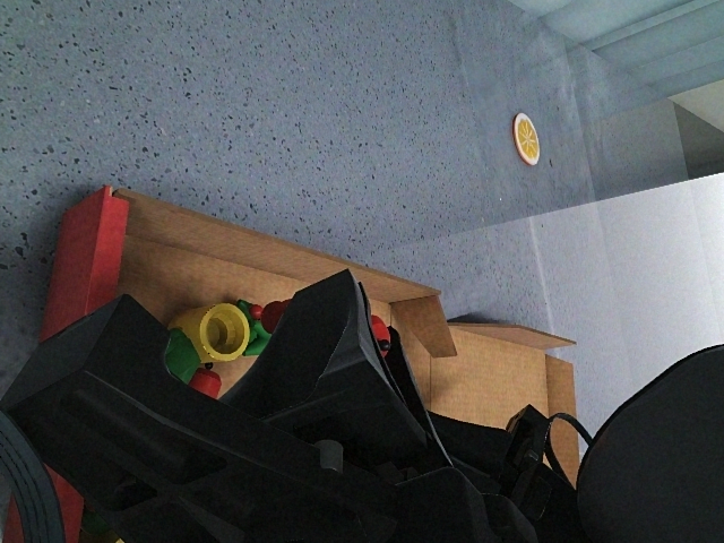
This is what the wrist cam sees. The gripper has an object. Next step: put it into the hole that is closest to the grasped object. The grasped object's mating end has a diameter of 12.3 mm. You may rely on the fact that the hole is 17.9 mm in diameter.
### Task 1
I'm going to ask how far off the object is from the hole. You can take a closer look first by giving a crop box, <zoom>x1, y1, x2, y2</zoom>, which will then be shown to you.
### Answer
<zoom>180, 250, 330, 400</zoom>
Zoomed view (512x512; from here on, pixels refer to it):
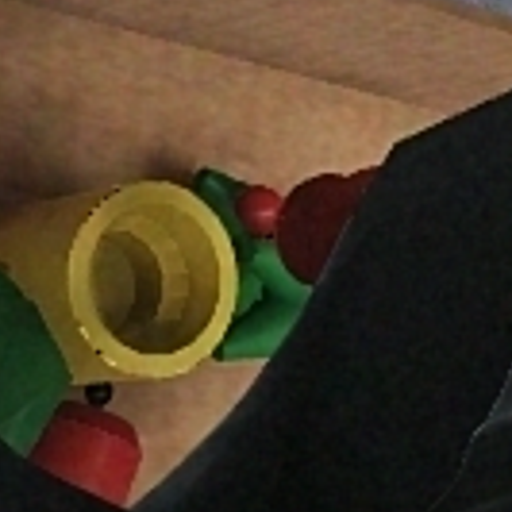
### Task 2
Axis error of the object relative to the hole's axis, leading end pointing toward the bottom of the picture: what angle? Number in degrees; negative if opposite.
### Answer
-14
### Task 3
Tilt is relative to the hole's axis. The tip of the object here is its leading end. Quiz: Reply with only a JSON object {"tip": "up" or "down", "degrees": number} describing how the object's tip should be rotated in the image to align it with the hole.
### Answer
{"tip": "down", "degrees": 14}
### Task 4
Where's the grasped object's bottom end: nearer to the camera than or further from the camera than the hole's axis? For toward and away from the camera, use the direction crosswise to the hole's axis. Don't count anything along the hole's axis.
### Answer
nearer
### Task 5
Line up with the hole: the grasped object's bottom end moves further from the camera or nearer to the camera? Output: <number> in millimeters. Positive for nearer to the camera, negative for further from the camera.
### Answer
-3.3
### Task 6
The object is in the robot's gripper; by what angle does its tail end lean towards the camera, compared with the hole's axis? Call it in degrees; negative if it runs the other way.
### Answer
5
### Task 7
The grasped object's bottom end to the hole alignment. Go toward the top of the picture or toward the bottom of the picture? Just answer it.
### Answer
down
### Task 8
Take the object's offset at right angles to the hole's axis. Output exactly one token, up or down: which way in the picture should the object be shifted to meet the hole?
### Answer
down
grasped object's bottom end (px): [316, 228]
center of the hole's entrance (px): [157, 278]
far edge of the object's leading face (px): [361, 222]
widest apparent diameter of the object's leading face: 113 px
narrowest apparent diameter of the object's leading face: 91 px
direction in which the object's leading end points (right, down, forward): [-0.70, -0.09, 0.71]
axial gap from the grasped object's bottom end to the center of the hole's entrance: 35.6 mm
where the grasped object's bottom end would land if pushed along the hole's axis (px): [130, 256]
